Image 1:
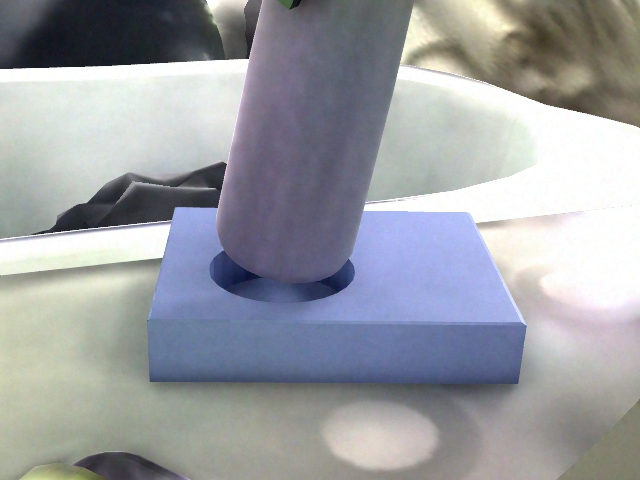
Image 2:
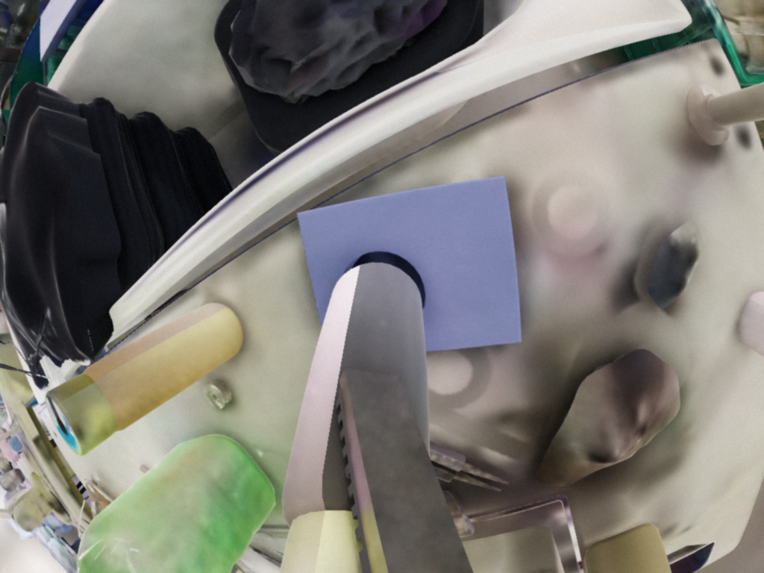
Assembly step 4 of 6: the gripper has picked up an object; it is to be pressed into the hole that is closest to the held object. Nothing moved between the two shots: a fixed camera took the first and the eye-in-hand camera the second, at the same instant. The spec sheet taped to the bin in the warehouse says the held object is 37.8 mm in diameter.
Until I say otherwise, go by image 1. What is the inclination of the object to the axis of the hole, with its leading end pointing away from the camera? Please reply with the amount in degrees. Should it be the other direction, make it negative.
13
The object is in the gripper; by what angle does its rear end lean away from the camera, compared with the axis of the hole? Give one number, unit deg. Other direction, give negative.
-13
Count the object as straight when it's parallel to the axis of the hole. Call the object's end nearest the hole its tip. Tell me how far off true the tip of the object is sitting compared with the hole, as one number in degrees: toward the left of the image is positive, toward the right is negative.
9°
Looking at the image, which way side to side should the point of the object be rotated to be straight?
Right
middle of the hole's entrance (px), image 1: [282, 268]
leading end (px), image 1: [283, 241]
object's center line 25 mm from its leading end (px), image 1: [300, 164]
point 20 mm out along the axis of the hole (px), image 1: [283, 201]
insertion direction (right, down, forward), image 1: [-0.04, 0.91, 0.41]
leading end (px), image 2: [376, 300]
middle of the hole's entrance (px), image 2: [381, 295]
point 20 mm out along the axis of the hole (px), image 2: [369, 308]
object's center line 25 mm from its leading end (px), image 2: [373, 332]
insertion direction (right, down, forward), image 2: [0.23, -0.24, 0.94]
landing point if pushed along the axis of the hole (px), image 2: [381, 295]
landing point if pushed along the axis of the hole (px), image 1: [282, 268]
